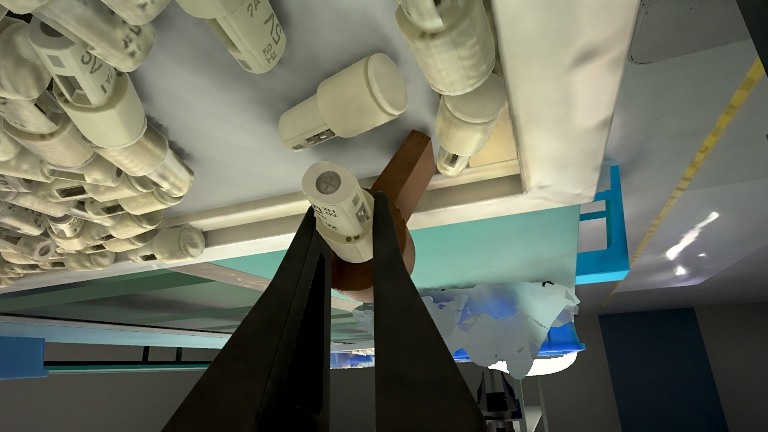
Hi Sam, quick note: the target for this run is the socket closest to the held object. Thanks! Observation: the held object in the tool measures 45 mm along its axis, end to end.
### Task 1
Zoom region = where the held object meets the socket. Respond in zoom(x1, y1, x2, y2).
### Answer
zoom(260, 160, 440, 340)
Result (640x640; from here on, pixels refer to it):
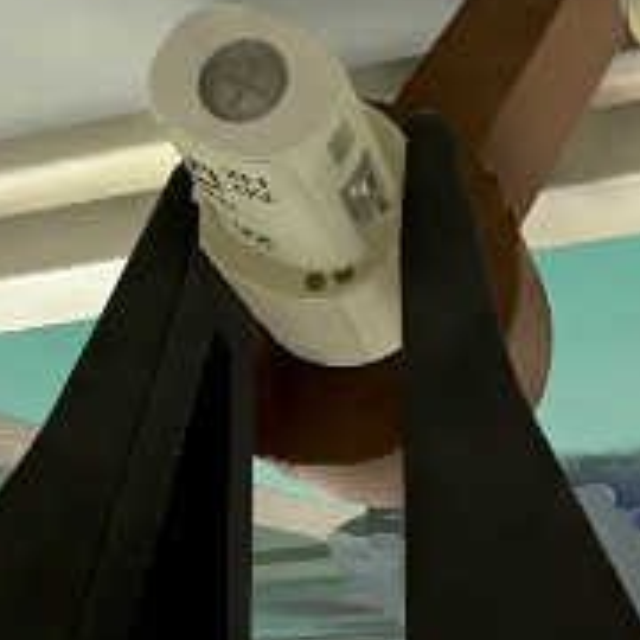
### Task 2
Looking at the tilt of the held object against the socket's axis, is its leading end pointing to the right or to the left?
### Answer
Left
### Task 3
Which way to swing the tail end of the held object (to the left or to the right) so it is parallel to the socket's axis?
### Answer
Left
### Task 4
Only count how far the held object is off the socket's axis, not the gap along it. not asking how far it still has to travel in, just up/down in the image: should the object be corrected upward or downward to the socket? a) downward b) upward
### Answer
b
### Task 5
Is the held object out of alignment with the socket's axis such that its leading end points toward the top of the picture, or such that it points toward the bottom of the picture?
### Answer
Down
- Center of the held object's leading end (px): (348, 275)
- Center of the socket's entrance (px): (330, 273)
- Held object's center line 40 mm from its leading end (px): (258, 108)
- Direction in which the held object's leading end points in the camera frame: [0.11, 0.36, 0.93]
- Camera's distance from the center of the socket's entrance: 16.3 cm
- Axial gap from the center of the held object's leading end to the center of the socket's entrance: 11 mm
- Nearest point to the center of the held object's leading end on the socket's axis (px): (304, 244)
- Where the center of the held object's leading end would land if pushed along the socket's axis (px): (372, 303)
